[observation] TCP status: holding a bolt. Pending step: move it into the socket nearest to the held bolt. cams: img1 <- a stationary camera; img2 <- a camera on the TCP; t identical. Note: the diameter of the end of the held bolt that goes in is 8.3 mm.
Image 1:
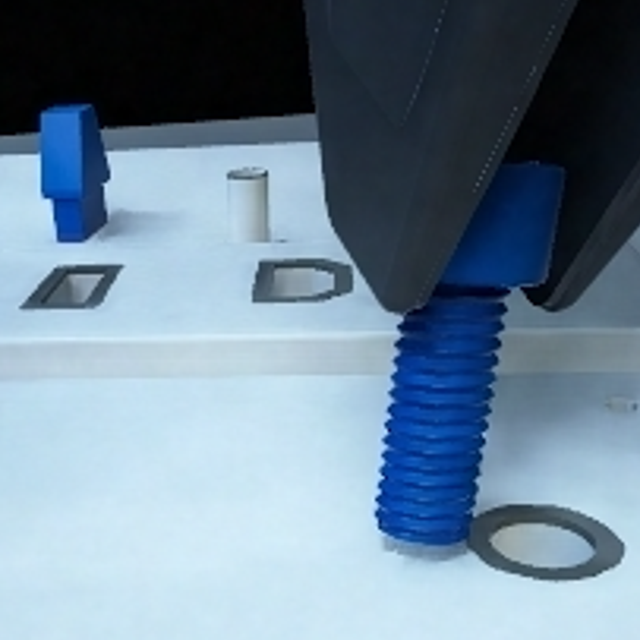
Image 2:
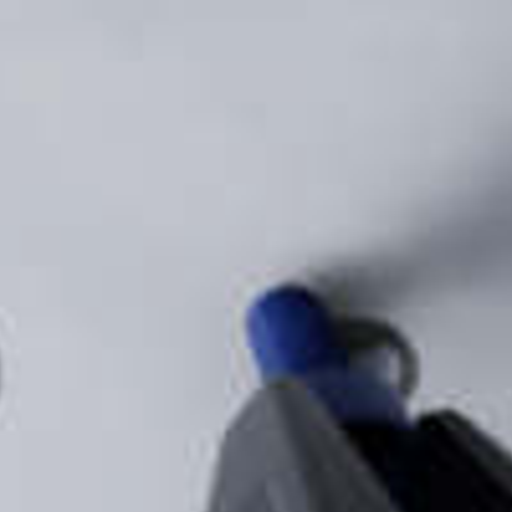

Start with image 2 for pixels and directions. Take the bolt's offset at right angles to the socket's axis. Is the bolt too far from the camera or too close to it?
Too close to the camera, by 7.7 mm.

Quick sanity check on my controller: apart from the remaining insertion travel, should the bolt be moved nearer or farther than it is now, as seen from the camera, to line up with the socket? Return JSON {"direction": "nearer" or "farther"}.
{"direction": "farther"}

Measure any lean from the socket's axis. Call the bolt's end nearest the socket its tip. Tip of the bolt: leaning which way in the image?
Left

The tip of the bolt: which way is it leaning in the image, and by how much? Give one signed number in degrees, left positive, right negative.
11.7°

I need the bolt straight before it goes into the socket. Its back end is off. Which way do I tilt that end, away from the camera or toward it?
Away from the camera.

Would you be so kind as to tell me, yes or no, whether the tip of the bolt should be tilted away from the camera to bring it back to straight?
No

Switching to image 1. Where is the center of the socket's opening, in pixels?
(542, 540)

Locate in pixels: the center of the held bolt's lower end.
(421, 527)

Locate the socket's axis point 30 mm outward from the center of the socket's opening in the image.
(610, 159)

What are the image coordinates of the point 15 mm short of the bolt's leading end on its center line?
(446, 348)

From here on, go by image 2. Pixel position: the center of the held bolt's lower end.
(284, 318)

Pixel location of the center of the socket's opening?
(357, 371)

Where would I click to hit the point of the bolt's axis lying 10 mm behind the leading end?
(306, 370)

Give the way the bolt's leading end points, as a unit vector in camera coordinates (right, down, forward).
[-0.12, -0.27, 0.96]

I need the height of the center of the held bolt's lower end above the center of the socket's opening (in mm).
1.7

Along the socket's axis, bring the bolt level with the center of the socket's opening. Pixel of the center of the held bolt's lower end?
(284, 309)

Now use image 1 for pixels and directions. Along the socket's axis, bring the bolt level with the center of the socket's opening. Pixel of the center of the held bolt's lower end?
(419, 544)
